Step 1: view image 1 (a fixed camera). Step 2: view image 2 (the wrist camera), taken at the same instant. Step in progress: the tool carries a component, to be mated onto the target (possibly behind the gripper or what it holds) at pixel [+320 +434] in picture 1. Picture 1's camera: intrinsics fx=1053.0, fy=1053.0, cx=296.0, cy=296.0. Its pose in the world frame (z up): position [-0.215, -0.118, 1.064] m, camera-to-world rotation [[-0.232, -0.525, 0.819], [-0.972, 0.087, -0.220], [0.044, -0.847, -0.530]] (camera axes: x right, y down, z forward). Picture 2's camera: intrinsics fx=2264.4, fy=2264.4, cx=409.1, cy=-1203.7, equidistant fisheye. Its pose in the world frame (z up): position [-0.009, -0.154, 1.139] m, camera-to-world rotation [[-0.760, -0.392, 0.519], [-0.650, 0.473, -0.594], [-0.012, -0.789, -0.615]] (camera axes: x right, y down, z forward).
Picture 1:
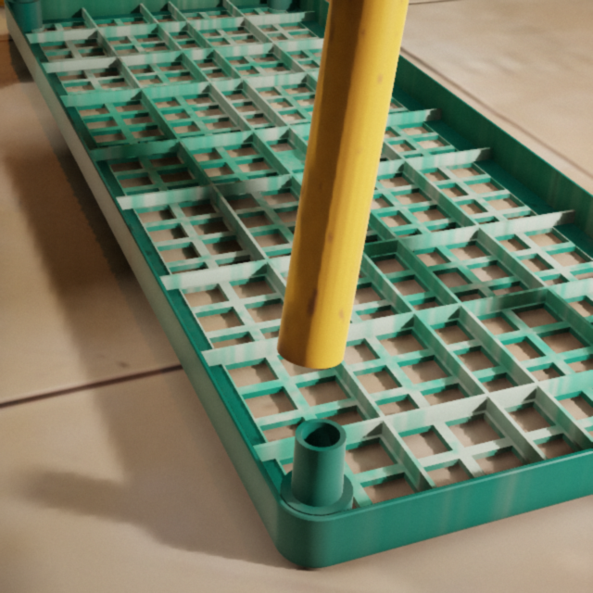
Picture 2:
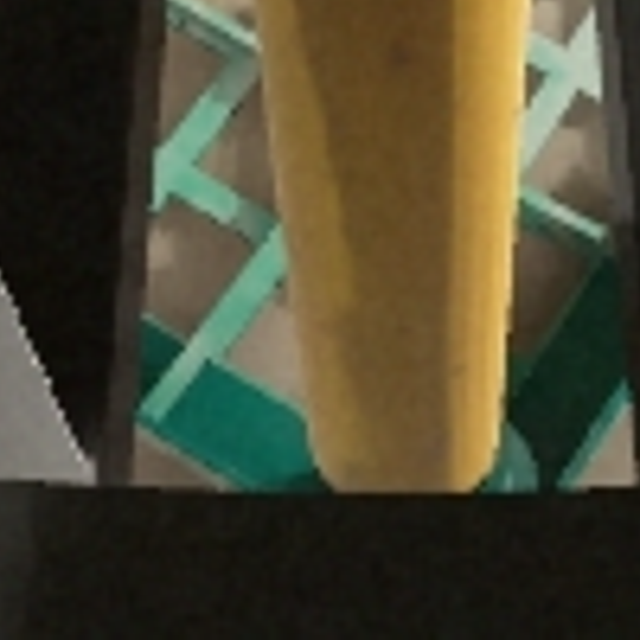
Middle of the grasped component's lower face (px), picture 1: [310, 351]
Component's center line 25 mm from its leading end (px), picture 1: [323, 273]
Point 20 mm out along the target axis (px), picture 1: [324, 381]
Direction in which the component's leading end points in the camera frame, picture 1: [-0.14, 0.90, 0.41]
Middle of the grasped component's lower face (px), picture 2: [403, 430]
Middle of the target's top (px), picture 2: [442, 455]
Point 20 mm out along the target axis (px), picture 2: [443, 425]
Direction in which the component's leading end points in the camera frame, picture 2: [0.01, 0.88, 0.48]
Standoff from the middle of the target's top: 30.1 mm
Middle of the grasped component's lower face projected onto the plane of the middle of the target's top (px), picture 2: [407, 475]
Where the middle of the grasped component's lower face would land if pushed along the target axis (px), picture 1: [305, 433]
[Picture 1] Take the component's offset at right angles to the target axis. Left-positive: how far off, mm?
4.8 mm
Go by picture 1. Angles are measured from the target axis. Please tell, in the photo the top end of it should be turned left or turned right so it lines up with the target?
left
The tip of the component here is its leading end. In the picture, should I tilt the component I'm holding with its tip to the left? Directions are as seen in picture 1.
No
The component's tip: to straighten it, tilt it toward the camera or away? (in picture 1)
Away, by 8°.
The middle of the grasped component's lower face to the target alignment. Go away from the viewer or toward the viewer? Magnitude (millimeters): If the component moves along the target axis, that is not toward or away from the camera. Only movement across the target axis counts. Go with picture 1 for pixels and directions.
0.1 mm toward
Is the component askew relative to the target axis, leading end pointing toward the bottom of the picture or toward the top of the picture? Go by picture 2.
Down
